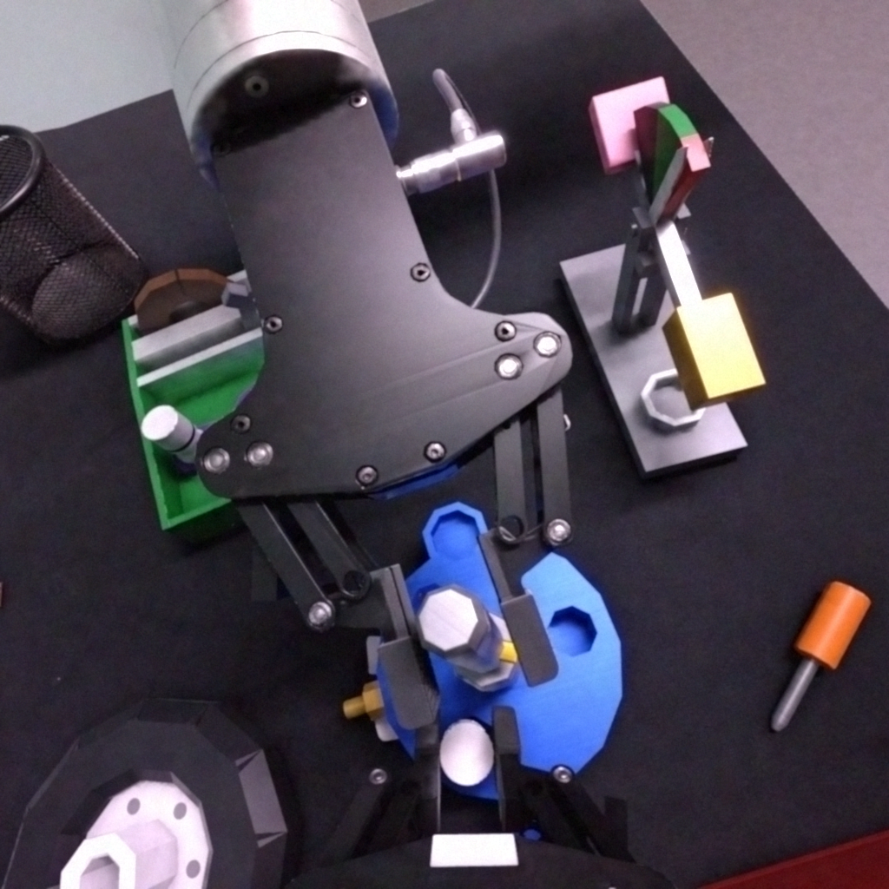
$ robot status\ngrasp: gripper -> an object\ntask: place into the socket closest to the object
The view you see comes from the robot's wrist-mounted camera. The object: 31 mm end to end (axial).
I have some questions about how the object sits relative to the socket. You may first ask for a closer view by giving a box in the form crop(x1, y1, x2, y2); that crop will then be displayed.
crop(440, 680, 550, 790)
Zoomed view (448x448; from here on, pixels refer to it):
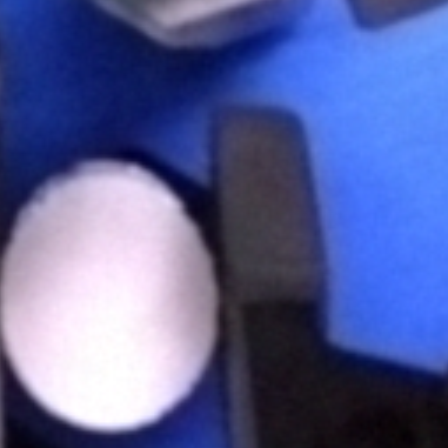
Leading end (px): (104,268)
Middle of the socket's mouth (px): (129,262)
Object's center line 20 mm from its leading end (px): (106,287)
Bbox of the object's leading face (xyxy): [8, 162, 199, 379]
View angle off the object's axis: 4 deg
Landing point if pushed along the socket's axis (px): (107,266)

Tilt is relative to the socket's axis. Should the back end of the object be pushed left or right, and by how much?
Left, 8°

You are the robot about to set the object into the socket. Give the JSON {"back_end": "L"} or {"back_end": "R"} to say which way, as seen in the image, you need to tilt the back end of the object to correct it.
{"back_end": "L"}
